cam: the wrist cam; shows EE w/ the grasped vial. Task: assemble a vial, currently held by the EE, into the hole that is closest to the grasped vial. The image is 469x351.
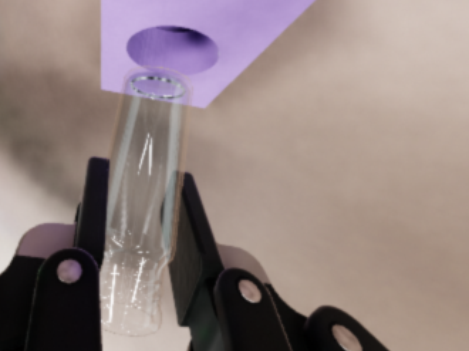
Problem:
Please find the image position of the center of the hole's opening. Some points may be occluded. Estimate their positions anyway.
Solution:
(171, 54)

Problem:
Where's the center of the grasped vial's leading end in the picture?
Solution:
(159, 78)

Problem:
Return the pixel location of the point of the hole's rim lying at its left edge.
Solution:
(126, 49)

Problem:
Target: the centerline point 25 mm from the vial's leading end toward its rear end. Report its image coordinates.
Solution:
(148, 143)

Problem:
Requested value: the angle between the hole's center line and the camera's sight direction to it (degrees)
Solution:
59

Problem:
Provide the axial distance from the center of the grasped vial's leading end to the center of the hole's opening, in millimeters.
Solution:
1.2

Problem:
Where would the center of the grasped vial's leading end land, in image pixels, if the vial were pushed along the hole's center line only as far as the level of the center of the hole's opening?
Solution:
(159, 76)

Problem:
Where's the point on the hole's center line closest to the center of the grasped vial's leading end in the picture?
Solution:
(171, 57)

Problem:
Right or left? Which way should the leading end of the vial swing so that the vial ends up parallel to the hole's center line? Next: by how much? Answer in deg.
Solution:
2 degrees left

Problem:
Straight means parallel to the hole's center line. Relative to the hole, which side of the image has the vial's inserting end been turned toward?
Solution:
Right

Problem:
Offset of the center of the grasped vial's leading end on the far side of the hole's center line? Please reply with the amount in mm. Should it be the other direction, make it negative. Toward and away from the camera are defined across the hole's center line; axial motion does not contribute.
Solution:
17.3

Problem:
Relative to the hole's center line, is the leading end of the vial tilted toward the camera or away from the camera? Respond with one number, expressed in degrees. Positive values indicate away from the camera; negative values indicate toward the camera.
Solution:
-4

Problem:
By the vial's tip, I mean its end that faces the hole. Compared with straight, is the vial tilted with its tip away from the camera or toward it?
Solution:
It's tilted with its tip toward the camera.

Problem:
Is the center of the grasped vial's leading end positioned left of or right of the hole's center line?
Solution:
Left
